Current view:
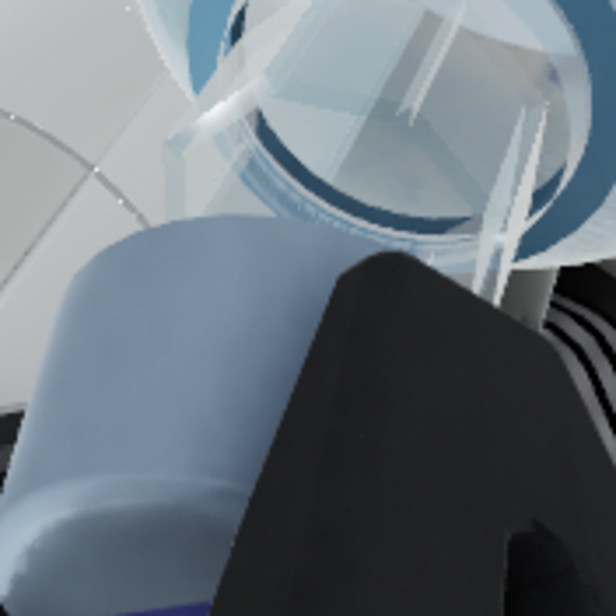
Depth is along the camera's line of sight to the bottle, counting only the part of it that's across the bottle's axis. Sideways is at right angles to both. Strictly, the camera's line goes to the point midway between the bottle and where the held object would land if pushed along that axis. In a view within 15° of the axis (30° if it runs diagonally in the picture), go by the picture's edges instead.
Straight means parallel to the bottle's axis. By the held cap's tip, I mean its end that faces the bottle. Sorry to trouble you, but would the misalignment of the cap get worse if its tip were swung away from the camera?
No
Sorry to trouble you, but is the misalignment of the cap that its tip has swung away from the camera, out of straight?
No
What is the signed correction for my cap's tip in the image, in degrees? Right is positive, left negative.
11°
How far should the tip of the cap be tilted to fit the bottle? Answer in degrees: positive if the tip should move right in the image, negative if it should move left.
+11°
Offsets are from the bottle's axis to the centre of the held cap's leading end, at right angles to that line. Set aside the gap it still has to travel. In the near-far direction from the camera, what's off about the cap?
It's too far from the camera.
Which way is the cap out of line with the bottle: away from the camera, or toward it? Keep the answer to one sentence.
It is out of line away from the camera.
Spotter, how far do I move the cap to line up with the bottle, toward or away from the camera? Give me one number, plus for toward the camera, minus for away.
+7 mm
